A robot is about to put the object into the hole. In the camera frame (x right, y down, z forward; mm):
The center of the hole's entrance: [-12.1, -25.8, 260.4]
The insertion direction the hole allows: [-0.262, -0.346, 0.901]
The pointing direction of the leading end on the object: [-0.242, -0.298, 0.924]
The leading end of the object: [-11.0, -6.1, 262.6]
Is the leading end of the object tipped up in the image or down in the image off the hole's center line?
Down
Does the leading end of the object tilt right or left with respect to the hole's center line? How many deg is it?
1.2° right
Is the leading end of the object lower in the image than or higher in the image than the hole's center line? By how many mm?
19.3 mm lower
